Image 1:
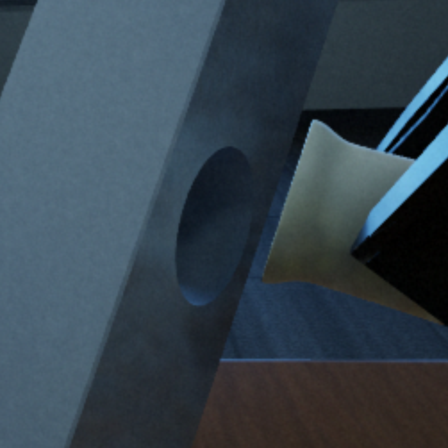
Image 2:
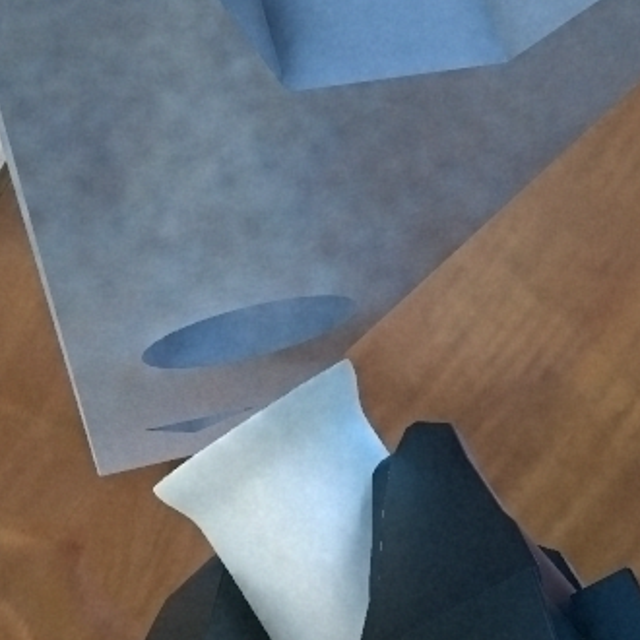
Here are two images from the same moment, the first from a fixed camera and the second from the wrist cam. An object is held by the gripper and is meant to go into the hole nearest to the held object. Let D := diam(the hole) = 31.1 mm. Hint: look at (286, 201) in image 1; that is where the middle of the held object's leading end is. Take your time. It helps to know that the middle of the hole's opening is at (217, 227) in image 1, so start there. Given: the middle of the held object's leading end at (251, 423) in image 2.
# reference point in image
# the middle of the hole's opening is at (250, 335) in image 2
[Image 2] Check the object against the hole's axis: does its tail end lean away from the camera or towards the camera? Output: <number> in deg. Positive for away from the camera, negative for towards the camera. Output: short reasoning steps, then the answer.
If it were straight, the object would be seen about 83° from end-on
It's seen about 87° from end-on
Its tail end leans 87 - 83 = 4° away from the camera, so its leading end points towards the camera
Final answer: 4
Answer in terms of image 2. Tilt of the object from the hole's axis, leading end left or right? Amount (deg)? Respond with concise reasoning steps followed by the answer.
Leading end at (251, 423)
20 mm back along its center line: (339, 558)
If it were straight, that would be at (290, 581)
The difference has a component of 53.9 px right
At about 8.08 px/mm, that's 53.9 / 8.08 = 6.7 mm
Its tail end leans asin(6.7 / 20) = 20° that way, so its leading end points left
Final answer: 20° left
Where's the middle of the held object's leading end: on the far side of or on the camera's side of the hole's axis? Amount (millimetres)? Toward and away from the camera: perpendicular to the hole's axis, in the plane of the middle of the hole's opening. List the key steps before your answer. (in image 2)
Image 2: leading end at (251, 423), hole at (250, 335)
Image 1: leading end at (286, 201), hole at (217, 227)
Let g be the gap along the axis, d the offset away from image 2's camera, and s the offset to the right in image 2
s ≈ -2.8 mm
In image 2 it looks 11.0 mm out along the axis: 0.97 g + 0.22 d = 11.0
In image 1 it looks -7.1 mm across the axis (down is positive): 1.0 d + 0.01 s = -7.1
Solving: g = 12.9 mm, d = -7.1 mm
Final answer: 7.1 mm to the camera's side
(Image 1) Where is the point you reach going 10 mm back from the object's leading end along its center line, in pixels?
(344, 217)
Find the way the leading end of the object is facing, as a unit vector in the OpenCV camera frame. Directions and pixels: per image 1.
[-0.91, -0.30, 0.29]
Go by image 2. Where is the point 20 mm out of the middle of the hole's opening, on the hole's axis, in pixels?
(286, 475)
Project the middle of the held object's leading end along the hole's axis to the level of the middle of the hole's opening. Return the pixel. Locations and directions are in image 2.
(228, 328)
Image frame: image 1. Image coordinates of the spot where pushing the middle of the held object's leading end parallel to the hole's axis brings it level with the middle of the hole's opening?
(220, 189)
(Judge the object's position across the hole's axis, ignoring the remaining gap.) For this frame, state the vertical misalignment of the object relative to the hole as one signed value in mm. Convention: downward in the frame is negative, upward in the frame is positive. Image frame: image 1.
+7.2 mm
